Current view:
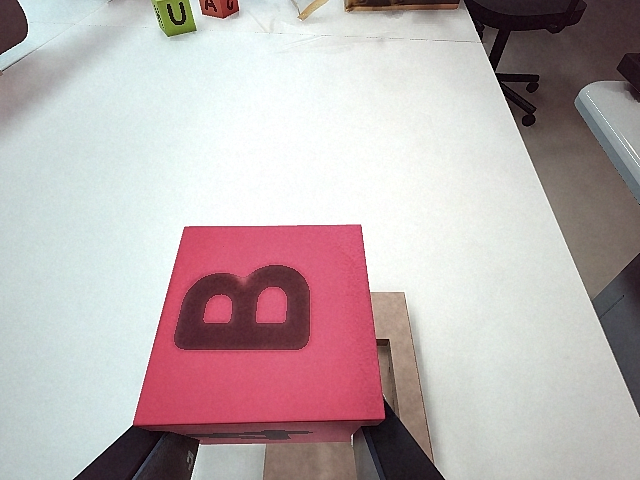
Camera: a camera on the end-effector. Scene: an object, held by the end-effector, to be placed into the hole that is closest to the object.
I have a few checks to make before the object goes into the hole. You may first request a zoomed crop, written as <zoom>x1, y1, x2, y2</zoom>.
<zoom>100, 100, 480, 480</zoom>
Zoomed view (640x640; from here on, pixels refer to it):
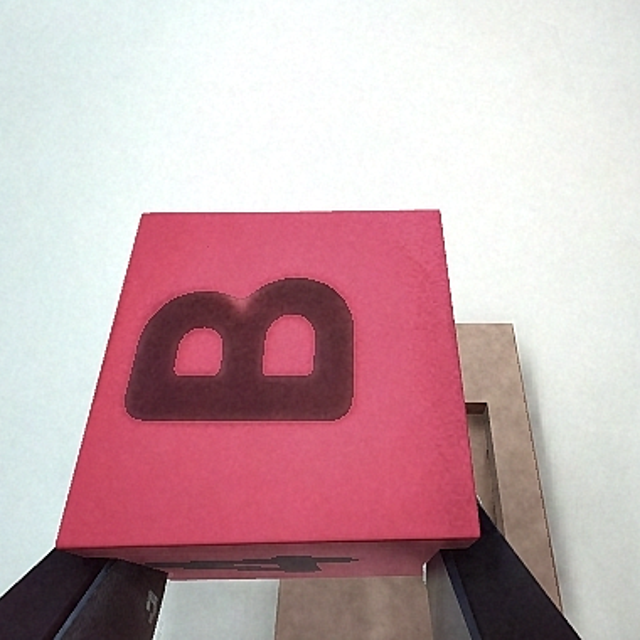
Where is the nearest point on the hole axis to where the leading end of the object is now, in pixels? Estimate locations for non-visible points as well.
(434, 379)
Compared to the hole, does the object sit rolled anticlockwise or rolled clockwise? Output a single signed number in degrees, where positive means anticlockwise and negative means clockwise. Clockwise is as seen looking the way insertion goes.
1
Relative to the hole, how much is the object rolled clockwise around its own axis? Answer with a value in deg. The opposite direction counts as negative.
-1
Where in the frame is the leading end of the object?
(309, 443)
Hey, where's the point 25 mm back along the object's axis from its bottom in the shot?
(298, 404)
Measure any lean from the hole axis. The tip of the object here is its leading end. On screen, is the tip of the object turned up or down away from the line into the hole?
up
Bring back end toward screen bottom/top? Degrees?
Toward screen top, 4°
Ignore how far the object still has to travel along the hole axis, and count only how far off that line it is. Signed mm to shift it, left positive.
-28.1 mm
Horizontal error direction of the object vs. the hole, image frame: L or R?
L
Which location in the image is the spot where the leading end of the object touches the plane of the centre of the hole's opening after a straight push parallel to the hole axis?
(331, 527)
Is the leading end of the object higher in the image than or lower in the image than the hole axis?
Lower
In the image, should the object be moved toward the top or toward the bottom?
Top
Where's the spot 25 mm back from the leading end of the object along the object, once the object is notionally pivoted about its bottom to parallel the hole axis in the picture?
(297, 395)
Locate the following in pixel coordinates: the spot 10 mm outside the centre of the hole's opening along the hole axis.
(417, 471)
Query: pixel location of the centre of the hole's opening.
(415, 480)
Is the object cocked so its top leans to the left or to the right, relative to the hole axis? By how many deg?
1° right
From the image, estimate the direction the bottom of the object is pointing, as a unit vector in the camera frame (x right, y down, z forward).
[-0.01, 0.58, 0.82]
